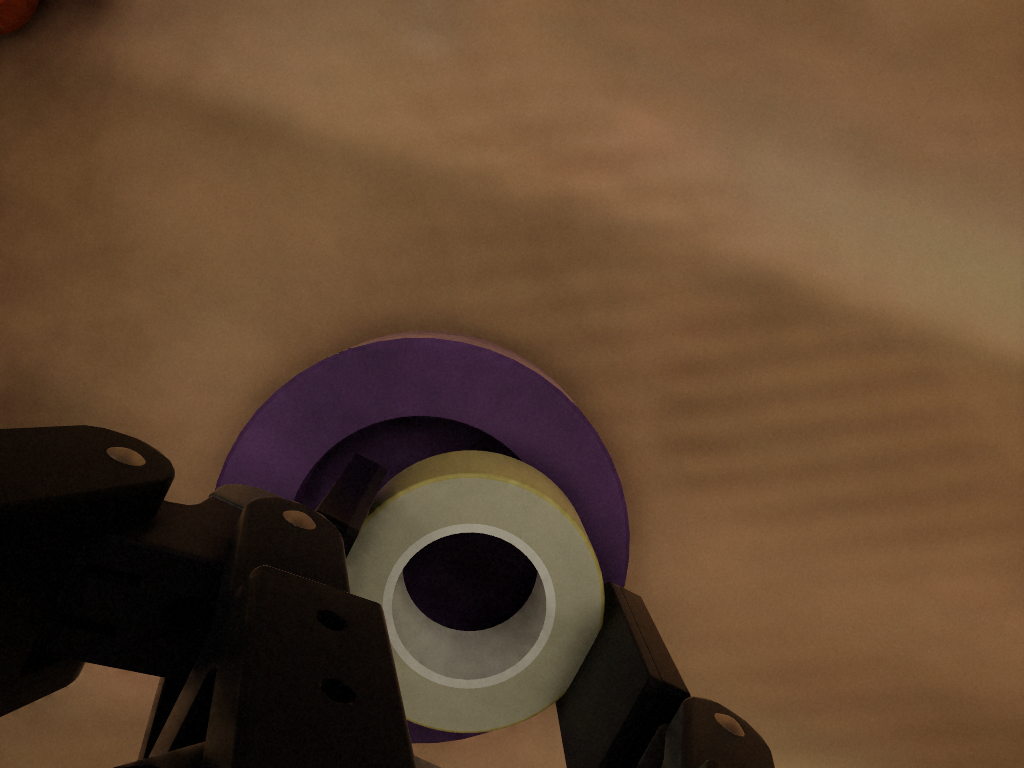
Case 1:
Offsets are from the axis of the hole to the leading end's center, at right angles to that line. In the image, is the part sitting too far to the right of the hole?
Yes
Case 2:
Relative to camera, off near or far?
Far
